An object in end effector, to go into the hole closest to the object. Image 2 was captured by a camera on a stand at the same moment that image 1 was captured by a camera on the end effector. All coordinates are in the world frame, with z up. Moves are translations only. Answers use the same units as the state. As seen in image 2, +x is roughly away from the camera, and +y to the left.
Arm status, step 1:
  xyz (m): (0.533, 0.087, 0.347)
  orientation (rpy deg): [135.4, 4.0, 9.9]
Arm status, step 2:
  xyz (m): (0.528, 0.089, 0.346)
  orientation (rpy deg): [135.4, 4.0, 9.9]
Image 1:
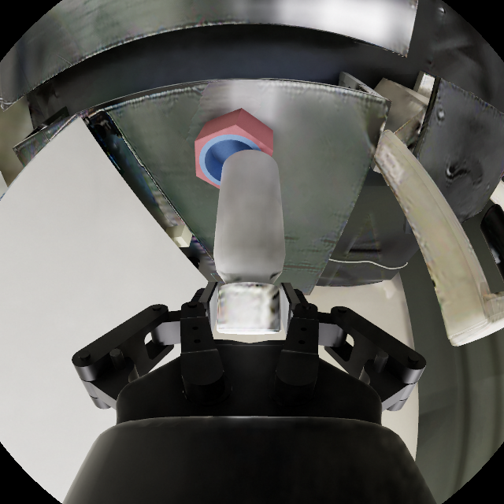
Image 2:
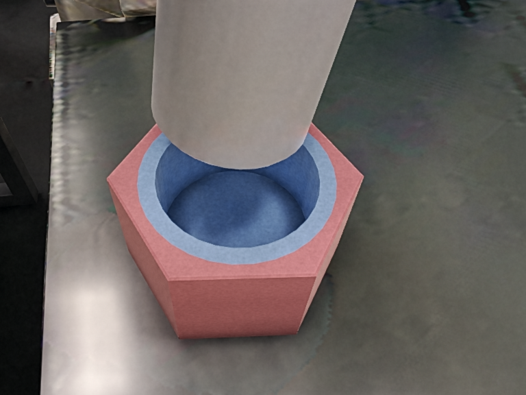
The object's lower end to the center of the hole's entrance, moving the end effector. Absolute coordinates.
(0.509, 0.086, 0.338)
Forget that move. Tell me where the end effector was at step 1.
(0.533, 0.087, 0.347)
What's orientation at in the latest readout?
[135.4, 4.0, 9.9]
